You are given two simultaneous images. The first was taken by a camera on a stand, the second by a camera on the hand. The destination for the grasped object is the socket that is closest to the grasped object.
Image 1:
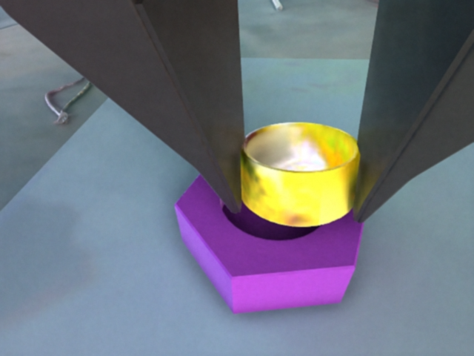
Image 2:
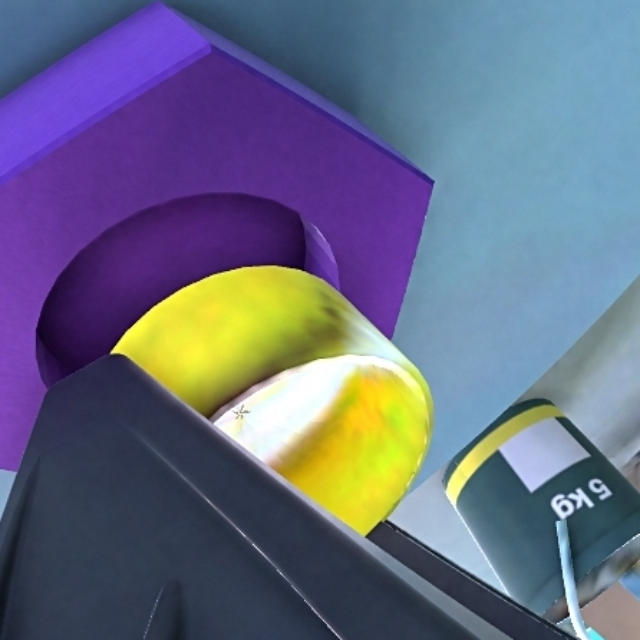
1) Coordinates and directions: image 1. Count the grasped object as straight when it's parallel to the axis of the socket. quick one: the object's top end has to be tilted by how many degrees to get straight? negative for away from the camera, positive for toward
+10°

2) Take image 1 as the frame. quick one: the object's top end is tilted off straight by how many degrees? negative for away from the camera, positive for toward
-10°

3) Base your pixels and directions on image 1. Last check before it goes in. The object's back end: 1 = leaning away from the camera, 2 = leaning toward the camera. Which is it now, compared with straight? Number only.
1

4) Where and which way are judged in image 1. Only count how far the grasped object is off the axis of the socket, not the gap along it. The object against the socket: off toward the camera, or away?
toward the camera

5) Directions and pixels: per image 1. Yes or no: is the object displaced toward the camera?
Yes

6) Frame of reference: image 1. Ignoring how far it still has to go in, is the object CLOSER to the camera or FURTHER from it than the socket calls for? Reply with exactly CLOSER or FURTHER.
CLOSER

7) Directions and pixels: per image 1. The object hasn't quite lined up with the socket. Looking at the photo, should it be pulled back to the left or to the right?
It should be pulled back to the left.

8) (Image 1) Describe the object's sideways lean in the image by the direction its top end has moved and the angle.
Left, 4°

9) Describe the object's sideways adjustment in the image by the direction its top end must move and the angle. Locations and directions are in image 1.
Right, 4°

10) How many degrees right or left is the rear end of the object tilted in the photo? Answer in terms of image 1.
4° left.
